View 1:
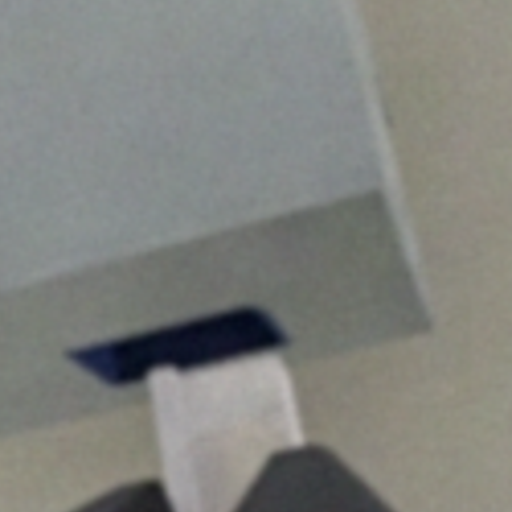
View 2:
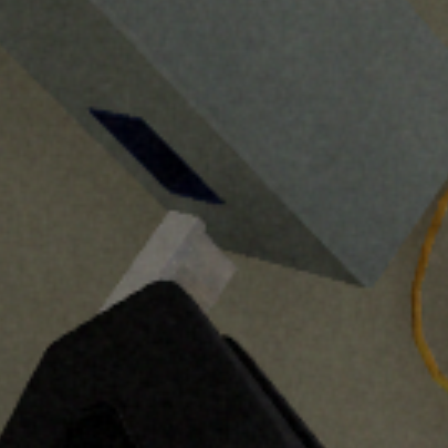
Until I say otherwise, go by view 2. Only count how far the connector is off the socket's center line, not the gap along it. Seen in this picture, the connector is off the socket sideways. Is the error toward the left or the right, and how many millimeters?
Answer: Toward the right, 8.4 mm
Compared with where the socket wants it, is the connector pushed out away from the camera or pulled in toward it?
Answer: Pulled in
